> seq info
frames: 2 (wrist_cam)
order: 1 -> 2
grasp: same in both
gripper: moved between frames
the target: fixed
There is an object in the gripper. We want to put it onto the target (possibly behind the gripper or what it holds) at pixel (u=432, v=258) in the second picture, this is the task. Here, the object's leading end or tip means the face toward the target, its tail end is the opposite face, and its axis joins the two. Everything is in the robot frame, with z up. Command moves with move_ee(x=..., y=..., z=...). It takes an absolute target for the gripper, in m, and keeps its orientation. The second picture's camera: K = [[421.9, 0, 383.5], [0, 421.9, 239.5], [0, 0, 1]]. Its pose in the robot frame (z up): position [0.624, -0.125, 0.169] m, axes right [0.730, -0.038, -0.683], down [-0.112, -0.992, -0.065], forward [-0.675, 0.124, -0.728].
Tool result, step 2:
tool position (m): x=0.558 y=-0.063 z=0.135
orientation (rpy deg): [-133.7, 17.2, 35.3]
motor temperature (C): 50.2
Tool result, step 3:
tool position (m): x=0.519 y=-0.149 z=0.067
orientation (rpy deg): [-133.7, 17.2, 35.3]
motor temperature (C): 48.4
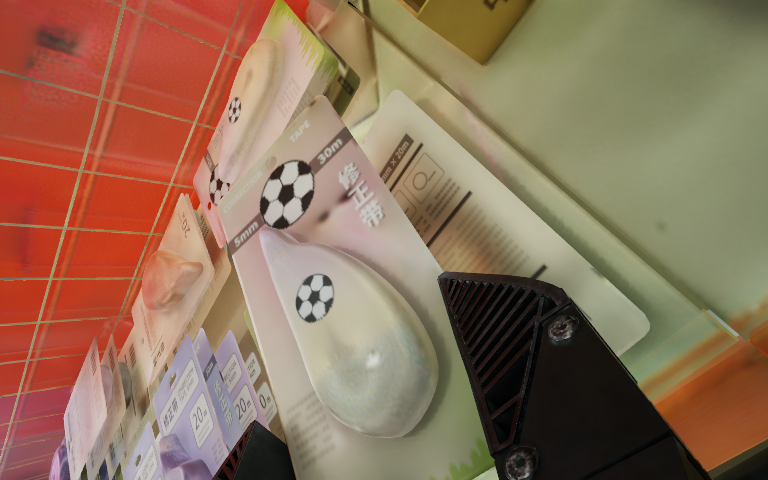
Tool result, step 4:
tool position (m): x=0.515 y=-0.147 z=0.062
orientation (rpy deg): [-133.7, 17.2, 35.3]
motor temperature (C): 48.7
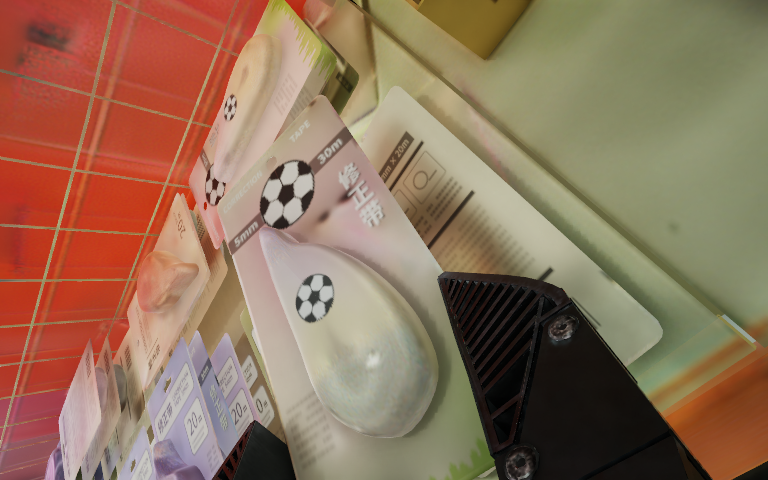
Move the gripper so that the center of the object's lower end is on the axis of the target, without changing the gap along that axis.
move_ee(x=0.528, y=-0.137, z=0.062)
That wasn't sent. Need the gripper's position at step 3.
x=0.519 y=-0.149 z=0.067
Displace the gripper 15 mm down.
move_ee(x=0.515, y=-0.147, z=0.047)
